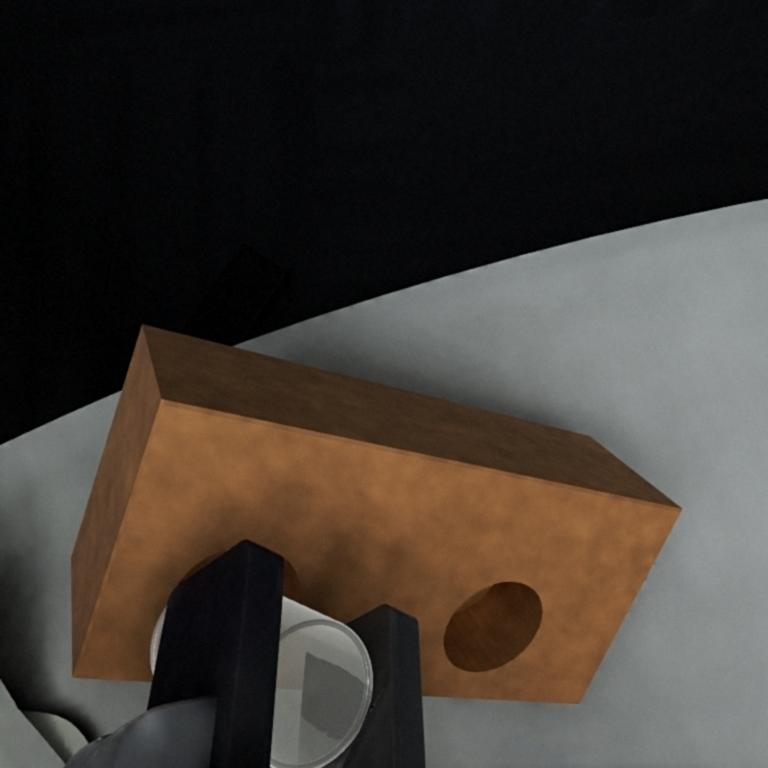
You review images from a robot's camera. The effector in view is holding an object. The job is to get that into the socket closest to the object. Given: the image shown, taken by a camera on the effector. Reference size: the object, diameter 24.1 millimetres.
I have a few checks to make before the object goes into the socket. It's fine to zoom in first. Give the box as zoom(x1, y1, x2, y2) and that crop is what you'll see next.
zoom(50, 398, 420, 768)
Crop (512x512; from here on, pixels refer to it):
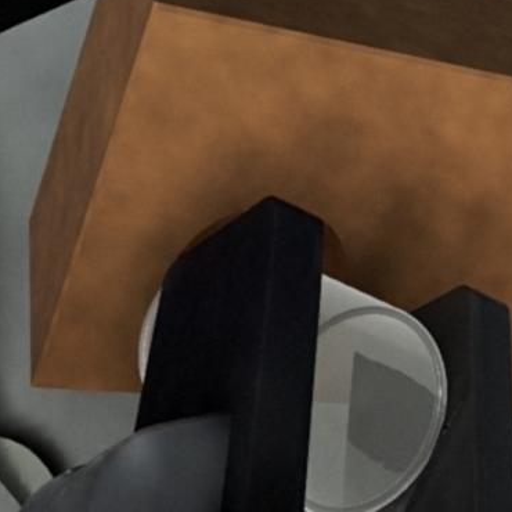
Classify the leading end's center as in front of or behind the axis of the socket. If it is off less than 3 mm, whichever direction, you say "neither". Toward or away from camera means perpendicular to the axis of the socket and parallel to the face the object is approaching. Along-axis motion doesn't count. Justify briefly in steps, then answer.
Leading end at (229, 337), socket at (258, 282)
Gap along the axis ≈ 8.4 mm
Pushed straight in, it lands at (219, 297)
Its miss has a component of 1.7 px away from the viewer
Scale that way ≈ 5.78 px/mm
Offset = 1.7 / 5.78 = 0.3 mm
=> neither
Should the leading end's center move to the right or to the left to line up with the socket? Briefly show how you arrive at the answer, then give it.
Leading end at (229, 337), socket at (258, 282)
Gap along the axis ≈ 8.4 mm
Pushed straight in, it lands at (219, 297)
Its miss has a component of 42.2 px to the left
Scale that way ≈ 7.58 px/mm
Offset = 42.2 / 7.58 = 5.6 mm
=> right
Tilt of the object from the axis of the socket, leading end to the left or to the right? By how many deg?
20 deg left
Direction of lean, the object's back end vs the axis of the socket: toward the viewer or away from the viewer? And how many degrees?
20 deg toward
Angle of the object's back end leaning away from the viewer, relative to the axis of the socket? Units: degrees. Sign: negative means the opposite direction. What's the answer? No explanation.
-20
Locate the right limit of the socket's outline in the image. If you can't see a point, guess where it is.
(345, 253)
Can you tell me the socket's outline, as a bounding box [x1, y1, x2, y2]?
[166, 206, 346, 355]
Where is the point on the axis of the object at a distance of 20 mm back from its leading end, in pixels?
(301, 377)
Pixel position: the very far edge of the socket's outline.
(276, 348)
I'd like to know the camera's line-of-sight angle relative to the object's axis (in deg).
28
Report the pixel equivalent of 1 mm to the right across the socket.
7.5
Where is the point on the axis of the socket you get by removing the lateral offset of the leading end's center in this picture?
(270, 321)
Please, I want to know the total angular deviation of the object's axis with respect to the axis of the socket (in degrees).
28
